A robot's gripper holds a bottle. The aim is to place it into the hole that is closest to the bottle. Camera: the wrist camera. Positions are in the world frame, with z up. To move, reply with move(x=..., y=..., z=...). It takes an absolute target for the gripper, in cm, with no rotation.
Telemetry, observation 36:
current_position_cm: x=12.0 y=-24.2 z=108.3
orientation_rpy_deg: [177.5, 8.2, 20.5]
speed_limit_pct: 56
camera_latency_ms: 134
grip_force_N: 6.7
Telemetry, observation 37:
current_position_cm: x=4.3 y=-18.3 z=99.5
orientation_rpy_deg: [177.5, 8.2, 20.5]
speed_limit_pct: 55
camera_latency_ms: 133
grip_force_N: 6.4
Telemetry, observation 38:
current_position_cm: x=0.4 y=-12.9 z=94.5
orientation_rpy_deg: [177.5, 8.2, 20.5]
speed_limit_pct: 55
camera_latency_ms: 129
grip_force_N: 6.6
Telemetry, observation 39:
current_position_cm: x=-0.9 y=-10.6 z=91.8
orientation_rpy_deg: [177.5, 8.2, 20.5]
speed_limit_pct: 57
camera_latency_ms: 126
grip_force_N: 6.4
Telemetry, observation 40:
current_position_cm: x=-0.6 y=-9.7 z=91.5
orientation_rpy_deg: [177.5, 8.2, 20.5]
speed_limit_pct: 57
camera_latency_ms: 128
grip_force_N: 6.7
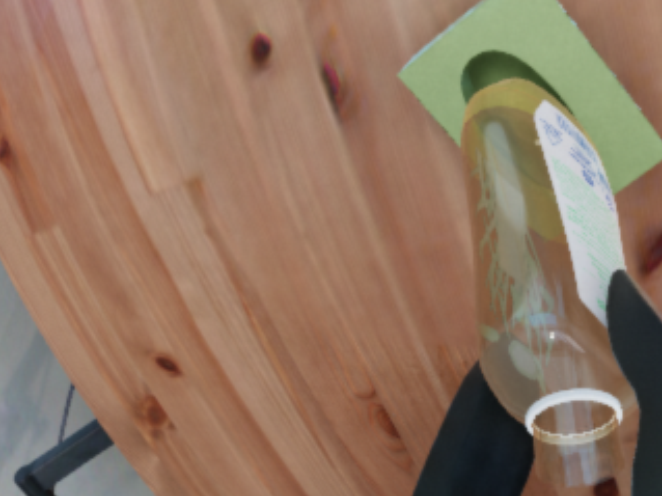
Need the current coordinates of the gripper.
x=-0.6 y=-9.7 z=91.5
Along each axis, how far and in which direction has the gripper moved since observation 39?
x=0.3 y=0.9 z=-0.3
